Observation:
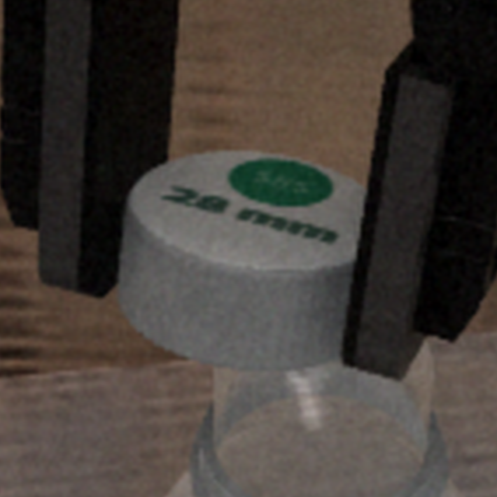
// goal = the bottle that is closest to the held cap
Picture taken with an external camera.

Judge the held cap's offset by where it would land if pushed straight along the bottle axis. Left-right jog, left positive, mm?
-9.0 mm

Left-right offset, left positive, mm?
9.0 mm

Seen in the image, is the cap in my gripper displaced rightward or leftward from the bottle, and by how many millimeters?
Leftward, 9.0 mm

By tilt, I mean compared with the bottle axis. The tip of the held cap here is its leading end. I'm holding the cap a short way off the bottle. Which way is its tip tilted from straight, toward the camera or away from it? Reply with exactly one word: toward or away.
toward

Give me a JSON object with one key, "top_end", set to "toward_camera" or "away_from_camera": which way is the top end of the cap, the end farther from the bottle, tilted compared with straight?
{"top_end": "away_from_camera"}

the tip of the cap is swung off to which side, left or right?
left

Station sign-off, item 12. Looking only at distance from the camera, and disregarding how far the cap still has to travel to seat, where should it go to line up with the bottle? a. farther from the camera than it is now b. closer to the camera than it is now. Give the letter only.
b

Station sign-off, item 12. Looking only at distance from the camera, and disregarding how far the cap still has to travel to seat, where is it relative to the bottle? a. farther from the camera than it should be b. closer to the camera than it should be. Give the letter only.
a

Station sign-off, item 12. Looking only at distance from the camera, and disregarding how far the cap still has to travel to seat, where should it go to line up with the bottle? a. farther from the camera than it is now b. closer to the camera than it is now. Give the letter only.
b
